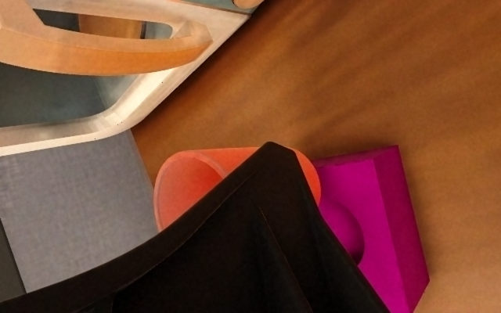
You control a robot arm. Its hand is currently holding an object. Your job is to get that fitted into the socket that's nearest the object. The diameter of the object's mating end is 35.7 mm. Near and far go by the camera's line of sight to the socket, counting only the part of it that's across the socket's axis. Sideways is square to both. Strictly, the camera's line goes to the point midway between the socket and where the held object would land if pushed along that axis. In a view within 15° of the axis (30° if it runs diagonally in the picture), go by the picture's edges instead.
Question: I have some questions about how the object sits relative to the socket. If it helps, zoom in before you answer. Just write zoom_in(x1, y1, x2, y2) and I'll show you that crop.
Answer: zoom_in(150, 3, 460, 313)
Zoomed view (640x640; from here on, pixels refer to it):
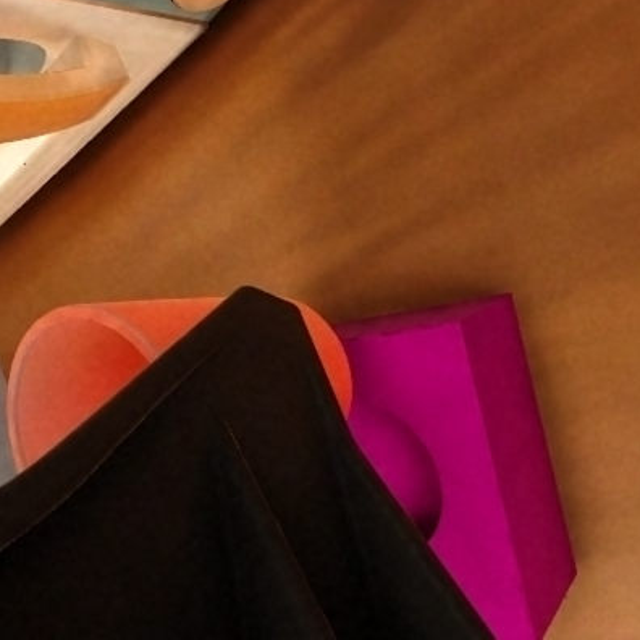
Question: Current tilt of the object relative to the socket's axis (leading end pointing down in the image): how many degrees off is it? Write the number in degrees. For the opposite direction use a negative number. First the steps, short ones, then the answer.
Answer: Leading end at (284, 375)
10 mm back along its center line: (255, 386)
If it were straight, that would be at (256, 388)
The difference has a component of 2.0 px up in the image
At about 5.17 px/mm, that's 2.0 / 5.17 = 0.4 mm
Its rear end leans asin(0.4 / 10) = 2° that way, so its leading end points down in the image
Answer: 2
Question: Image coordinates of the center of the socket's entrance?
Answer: (358, 479)
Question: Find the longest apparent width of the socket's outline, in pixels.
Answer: 180
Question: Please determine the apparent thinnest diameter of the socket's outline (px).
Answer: 138
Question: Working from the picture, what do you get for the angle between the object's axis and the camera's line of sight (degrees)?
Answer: 37
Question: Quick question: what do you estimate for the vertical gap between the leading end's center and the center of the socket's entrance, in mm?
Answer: 12.3
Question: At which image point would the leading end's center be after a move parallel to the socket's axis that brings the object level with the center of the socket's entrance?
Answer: (315, 360)
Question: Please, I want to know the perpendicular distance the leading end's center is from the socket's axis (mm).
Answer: 27.2
